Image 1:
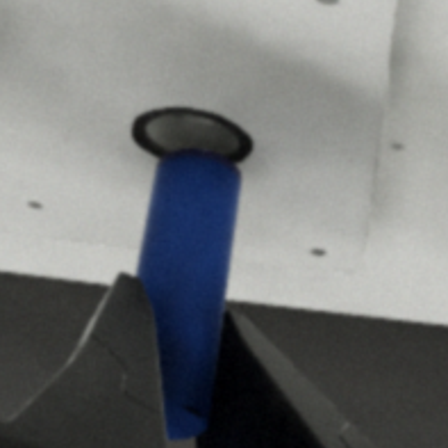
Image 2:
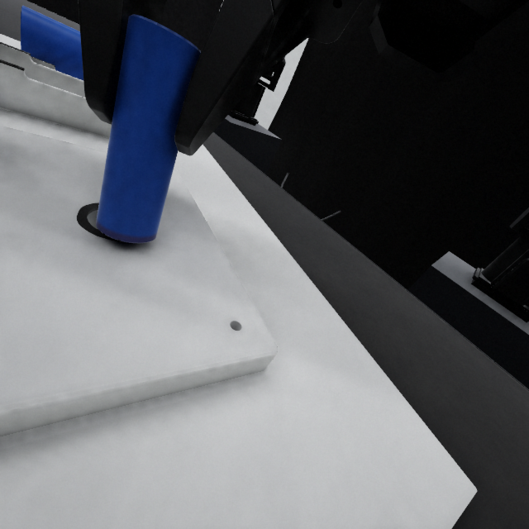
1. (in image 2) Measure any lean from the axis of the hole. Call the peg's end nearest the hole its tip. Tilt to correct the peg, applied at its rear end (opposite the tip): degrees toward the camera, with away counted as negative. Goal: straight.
9°
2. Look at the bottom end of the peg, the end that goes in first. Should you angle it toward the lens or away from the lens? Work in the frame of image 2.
away
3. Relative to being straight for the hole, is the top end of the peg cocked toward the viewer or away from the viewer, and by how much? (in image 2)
Away from the viewer, 9°
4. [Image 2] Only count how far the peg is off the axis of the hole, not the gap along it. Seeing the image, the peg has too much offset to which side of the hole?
The right
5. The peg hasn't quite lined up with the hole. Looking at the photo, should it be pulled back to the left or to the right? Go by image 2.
It should be pulled back to the left.
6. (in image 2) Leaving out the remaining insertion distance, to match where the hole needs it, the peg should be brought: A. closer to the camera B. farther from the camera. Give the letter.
B
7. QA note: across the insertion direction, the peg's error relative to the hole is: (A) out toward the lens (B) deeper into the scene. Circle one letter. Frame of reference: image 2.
A
